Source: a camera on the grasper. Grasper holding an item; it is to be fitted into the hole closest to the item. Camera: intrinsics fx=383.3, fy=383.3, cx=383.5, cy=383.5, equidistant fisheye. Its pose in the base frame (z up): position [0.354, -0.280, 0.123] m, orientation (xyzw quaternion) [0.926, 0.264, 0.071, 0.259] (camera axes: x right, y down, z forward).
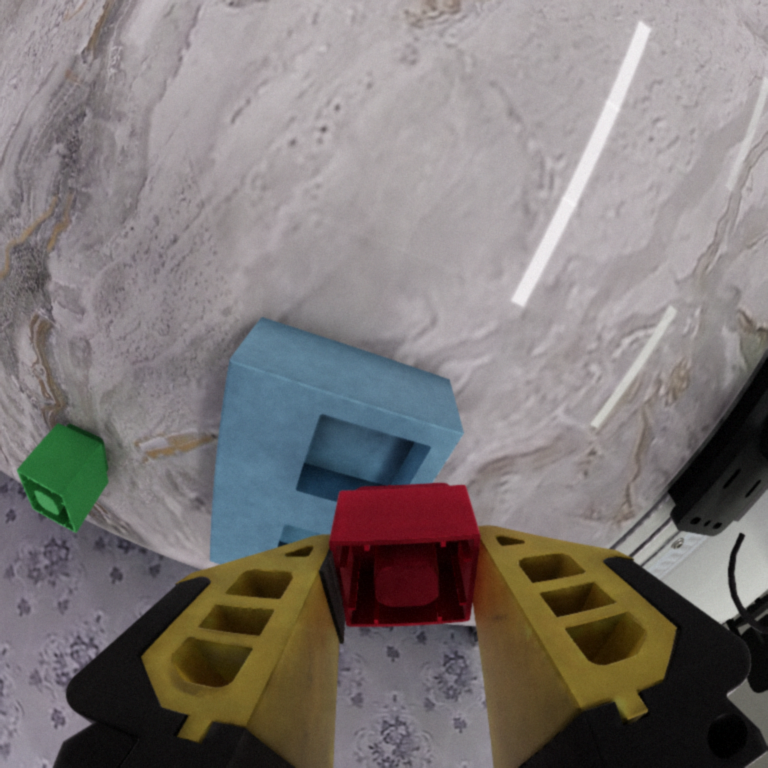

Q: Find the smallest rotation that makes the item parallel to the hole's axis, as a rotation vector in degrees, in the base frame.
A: [10, 7, 0]
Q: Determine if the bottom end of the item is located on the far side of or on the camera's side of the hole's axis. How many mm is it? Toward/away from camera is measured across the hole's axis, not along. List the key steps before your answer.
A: Leading end at (404, 522), hole at (359, 470)
Gap along the axis ≈ 22.3 mm
Pushed straight in, it lands at (401, 468)
Its miss has a component of 3.2 px towards the camera
Scale that way ≈ 2.21 px/mm
Offset = 3.2 / 2.21 = 1.4 mm
Answer: 1.4 mm to the camera's side
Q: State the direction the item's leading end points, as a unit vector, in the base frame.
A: [0.12, -0.17, -0.98]
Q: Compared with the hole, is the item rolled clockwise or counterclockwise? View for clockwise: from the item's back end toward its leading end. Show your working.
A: Across its leading end, its midline runs from (356, 524) to (451, 519)
Matched to the hole, that would run from (358, 509) to (446, 534)
So it's rolled about 24° counterclockwise
Answer: counterclockwise
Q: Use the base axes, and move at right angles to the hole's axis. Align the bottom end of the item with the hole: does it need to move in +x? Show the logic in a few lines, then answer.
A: Move right ≈ -13.8 mm, along [0.86, 0.51, 0.00]
Move away from the camera ≈ 1.4 mm, along [0.51, -0.86, 0.00]
x: -13.8 × 0.86 + 1.4 × 0.51 = -11.2 mm
Answer: no
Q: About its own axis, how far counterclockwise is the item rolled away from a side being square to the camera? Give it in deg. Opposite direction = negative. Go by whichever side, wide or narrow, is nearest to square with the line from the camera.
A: 0
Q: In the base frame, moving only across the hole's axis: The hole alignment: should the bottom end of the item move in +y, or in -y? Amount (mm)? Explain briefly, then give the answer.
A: Move right ≈ -13.8 mm, along [0.86, 0.51, 0.00]
Move away from the camera ≈ 1.4 mm, along [0.51, -0.86, 0.00]
y: -13.8 × 0.51 + 1.4 × -0.86 = -8.2 mm
Answer: 8.2 mm -y
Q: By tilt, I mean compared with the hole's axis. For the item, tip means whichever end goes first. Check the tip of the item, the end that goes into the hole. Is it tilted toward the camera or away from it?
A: Away from it
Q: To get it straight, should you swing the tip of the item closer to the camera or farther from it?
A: closer
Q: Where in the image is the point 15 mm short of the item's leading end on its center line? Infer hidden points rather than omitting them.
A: (405, 560)
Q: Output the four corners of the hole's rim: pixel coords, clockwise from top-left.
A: (320, 413), (432, 446), (390, 515), (295, 490)
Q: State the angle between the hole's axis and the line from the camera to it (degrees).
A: 44
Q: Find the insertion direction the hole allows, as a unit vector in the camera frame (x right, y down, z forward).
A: [0.01, -0.52, 0.86]
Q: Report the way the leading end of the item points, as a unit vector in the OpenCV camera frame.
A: [0.02, -0.33, 0.95]
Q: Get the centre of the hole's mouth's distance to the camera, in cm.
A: 12.5 cm
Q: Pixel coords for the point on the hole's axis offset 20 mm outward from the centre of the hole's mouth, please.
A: (355, 518)
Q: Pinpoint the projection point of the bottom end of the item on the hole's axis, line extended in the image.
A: (354, 524)
